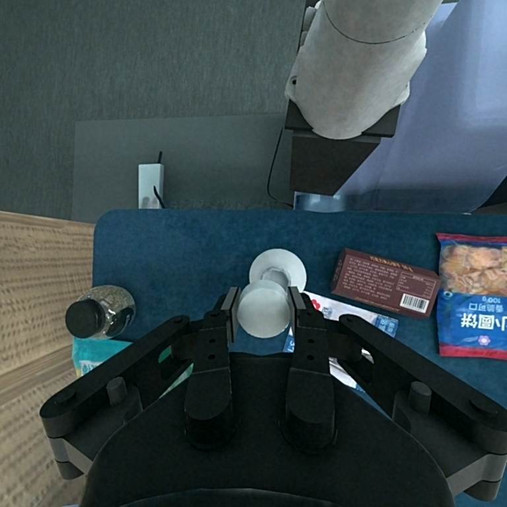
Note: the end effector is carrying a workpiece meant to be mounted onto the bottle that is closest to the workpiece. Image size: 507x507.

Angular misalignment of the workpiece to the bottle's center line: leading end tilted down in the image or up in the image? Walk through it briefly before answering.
Leading end at (263, 303)
10 mm back along its center line: (263, 309)
If it were straight, that would be at (262, 306)
The difference has a component of 2.4 px down in the image
At about 1.45 px/mm, that's 2.4 / 1.45 = 1.7 mm
Its tail end leans asin(1.7 / 10) = 10° that way, so its leading end points up in the image
So: up

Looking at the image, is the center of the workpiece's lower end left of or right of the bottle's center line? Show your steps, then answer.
Leading end at (263, 303), bottle at (274, 283)
Gap along the axis ≈ 50.0 mm
Pushed straight on, it lands at (269, 289)
Its miss has a component of 5.7 px left
Scale that way ≈ 1.03 px/mm
Offset = 5.7 / 1.03 = 5.5 mm
So: left

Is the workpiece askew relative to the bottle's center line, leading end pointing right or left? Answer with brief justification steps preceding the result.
Leading end at (263, 303)
10 mm back along its center line: (263, 309)
If it were straight, that would be at (262, 306)
The difference has a component of 1.6 px right
At about 1.45 px/mm, that's 1.6 / 1.45 = 1.1 mm
Its tail end leans asin(1.1 / 10) = 6° that way, so its leading end points left
So: left

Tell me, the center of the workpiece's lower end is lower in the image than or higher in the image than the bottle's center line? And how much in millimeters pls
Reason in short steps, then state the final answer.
Leading end at (263, 303), bottle at (274, 283)
Gap along the axis ≈ 50.0 mm
Pushed straight on, it lands at (269, 289)
Its miss has a component of 6.3 px down in the image
Scale that way ≈ 1.02 px/mm
Offset = 6.3 / 1.02 = 6.2 mm
So: lower, 6.2 mm

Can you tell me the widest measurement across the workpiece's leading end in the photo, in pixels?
49 px

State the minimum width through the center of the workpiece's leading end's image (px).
46 px

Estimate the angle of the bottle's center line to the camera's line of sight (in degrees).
10°

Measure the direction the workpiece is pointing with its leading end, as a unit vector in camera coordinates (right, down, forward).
[0.05, -0.19, 0.98]

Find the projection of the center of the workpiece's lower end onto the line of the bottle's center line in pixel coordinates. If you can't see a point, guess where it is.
(271, 295)
